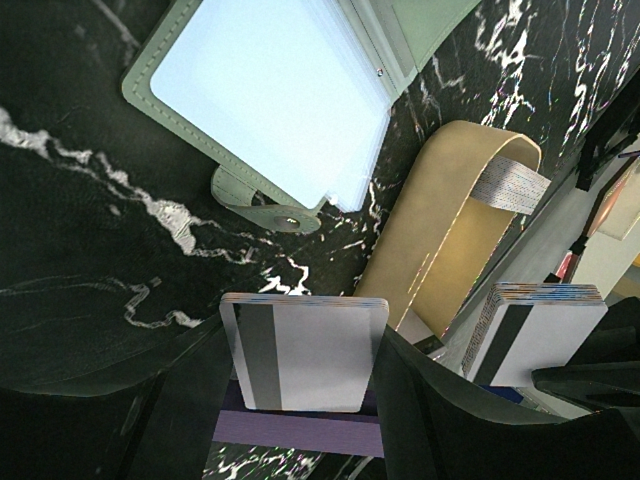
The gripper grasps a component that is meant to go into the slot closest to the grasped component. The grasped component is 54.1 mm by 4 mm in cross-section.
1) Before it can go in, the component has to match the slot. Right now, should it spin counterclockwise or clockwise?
clockwise
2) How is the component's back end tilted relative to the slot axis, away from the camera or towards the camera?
towards
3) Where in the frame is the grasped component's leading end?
(303,406)
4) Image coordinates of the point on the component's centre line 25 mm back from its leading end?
(303,384)
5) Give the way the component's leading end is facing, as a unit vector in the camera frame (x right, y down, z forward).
[-0.04, 0.72, 0.69]
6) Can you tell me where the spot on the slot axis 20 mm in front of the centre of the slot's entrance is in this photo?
(328,384)
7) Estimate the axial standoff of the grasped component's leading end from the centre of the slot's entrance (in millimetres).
3
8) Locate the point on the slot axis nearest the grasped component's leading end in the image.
(329,401)
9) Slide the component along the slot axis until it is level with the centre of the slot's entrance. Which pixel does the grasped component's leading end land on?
(303,409)
